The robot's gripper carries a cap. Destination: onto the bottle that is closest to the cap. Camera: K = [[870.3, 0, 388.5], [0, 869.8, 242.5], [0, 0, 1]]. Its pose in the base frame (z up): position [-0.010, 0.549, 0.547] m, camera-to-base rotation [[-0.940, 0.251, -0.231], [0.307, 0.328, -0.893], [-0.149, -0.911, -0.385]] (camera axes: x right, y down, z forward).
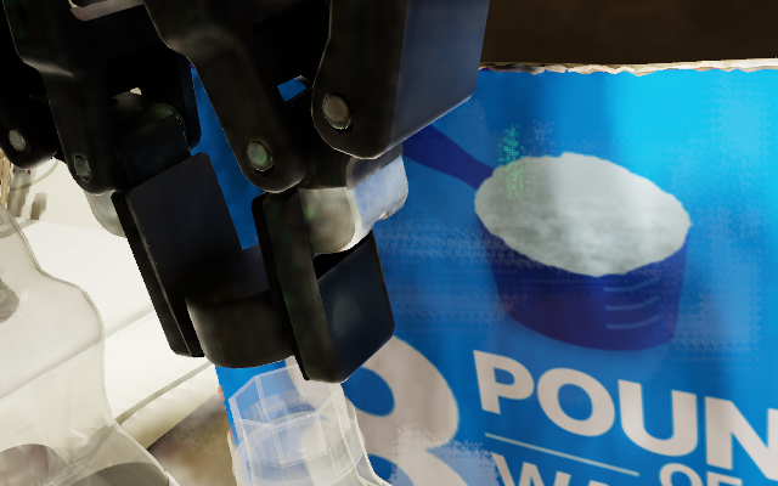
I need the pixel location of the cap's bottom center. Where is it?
x=277, y=327
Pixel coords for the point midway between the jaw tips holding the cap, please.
x=282, y=350
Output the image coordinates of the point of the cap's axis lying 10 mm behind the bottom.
x=260, y=283
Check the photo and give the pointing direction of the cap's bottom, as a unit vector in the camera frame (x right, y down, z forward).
[0.27, 0.89, 0.36]
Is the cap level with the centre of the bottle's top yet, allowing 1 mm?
No
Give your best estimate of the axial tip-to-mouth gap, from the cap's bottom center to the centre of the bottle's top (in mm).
17.4 mm
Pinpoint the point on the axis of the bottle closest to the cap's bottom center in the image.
x=268, y=320
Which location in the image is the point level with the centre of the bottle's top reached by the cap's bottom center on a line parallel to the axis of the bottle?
x=293, y=400
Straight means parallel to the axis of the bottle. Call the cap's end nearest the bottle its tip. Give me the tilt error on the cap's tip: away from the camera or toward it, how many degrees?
Toward the camera, 2°
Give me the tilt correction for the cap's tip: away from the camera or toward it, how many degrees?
Away from the camera, 2°
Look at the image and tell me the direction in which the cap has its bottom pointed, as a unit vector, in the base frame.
[-0.11, 0.05, -0.99]
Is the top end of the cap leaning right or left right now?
Left
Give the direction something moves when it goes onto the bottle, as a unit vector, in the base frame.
[0.00, 0.00, -1.00]
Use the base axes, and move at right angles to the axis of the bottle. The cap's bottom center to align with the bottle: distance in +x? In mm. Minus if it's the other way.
1.2
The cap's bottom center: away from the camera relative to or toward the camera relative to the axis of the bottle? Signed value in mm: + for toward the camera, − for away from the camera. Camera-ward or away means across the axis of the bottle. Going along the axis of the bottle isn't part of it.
3.6
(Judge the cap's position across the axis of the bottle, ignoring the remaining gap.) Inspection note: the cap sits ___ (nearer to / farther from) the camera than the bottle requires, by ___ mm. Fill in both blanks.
Nearer to, 3.6 mm
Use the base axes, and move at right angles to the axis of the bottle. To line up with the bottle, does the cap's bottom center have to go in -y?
Yes
